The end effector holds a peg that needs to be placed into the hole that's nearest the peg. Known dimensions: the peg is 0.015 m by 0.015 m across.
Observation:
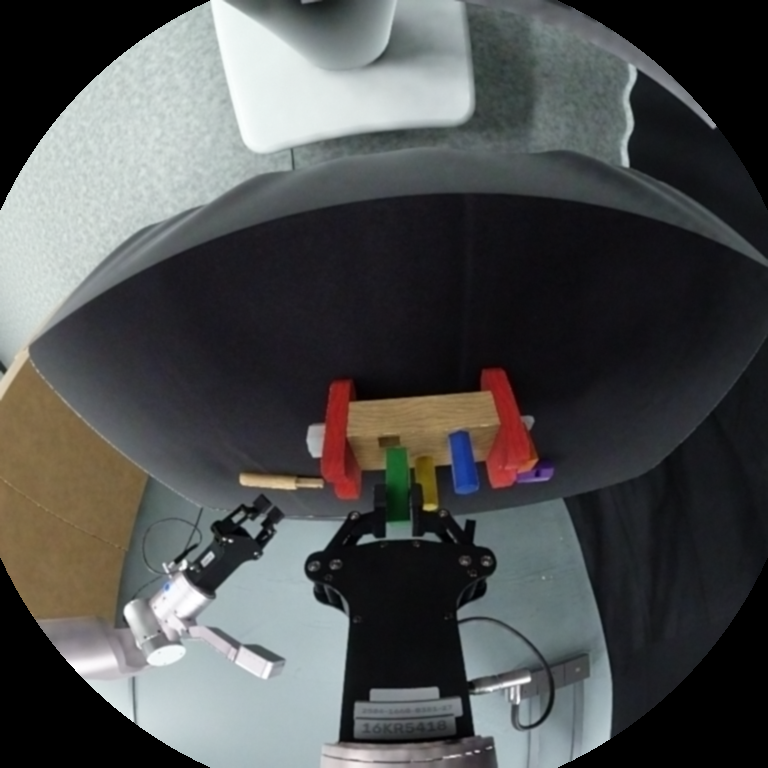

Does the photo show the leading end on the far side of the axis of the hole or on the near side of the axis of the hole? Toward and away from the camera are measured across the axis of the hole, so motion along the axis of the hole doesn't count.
Far side

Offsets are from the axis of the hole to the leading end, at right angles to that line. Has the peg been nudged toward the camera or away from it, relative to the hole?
Away from it

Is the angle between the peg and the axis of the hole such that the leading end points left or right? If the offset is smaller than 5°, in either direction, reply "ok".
ok

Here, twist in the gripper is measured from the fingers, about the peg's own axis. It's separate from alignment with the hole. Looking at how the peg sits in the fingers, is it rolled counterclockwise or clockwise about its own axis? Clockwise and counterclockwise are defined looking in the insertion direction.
Counterclockwise

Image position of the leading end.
[397, 451]

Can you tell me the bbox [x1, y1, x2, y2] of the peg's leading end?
[385, 446, 408, 457]

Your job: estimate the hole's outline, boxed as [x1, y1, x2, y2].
[377, 436, 401, 448]

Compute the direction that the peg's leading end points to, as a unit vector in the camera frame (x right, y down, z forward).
[-0.01, -0.76, 0.65]

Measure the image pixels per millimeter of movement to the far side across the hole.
0.7

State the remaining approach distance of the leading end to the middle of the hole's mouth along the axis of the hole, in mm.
4 mm

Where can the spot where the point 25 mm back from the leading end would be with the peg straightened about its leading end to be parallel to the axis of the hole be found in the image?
[398, 483]

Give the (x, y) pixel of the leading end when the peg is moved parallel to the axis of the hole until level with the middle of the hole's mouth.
[397, 446]

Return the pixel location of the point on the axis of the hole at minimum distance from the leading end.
[389, 447]
